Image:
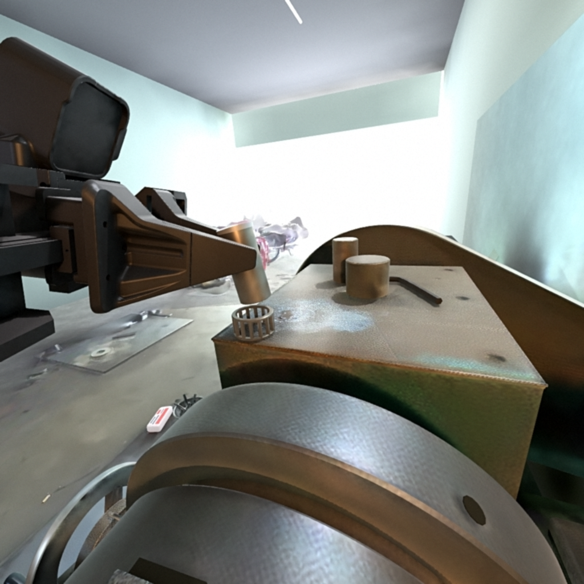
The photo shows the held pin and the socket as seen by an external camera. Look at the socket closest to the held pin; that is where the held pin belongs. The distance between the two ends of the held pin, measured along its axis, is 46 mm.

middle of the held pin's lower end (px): [256, 298]
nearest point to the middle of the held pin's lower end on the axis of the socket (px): [251, 304]
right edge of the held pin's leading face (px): [271, 294]
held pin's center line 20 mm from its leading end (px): [246, 268]
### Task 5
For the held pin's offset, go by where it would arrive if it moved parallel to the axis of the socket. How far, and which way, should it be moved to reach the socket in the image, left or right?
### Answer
3.0 mm left
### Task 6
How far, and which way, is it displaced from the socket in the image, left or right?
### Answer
3.0 mm right
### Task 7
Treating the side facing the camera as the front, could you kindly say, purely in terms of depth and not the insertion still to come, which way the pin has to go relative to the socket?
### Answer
Toward the front
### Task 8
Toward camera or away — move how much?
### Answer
9.7 mm toward the camera.
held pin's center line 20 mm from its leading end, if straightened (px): [252, 267]
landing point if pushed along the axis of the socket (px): [256, 305]
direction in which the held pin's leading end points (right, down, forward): [0.24, 0.93, 0.28]
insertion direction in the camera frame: [0.07, 0.95, 0.31]
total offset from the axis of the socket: 10.1 mm
